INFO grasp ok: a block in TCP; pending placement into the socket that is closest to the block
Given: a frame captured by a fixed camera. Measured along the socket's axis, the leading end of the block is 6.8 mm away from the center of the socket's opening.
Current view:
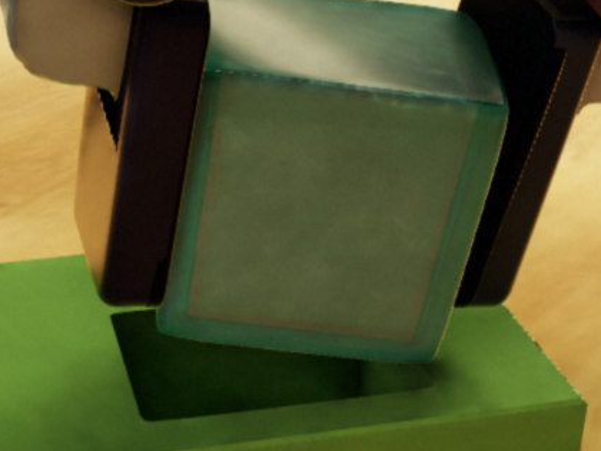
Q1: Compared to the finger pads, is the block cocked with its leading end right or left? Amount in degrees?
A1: 1° right

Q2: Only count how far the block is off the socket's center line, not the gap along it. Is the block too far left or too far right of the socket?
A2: right

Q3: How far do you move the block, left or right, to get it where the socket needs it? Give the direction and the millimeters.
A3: 2.8 mm left

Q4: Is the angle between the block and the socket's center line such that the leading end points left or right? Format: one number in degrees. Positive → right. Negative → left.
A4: -9

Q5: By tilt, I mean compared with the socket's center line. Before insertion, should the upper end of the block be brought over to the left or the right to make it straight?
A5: left

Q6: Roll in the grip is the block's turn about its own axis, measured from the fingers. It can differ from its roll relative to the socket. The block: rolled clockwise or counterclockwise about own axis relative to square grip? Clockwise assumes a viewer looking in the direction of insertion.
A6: Clockwise

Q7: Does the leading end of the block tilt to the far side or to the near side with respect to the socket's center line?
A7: Far side

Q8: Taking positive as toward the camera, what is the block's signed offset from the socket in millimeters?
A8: -2.1 mm

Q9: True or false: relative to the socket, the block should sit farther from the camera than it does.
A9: False

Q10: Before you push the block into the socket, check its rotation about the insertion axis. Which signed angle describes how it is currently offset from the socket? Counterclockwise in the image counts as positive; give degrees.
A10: -10°

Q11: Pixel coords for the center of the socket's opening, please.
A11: (263, 348)

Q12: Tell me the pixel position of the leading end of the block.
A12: (287, 293)

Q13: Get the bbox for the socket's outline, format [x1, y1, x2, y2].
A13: [107, 283, 436, 424]

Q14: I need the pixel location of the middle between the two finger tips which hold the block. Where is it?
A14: (283, 267)

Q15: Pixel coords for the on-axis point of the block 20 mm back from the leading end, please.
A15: (318, 151)

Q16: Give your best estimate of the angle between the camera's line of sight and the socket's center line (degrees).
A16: 59

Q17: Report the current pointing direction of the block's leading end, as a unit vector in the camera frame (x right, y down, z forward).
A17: [-0.12, 0.78, 0.62]

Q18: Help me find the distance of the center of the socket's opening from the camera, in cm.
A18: 17.2 cm

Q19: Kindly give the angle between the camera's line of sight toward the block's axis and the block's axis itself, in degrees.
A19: 56

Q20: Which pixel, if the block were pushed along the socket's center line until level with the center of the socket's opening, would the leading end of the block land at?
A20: (285, 340)
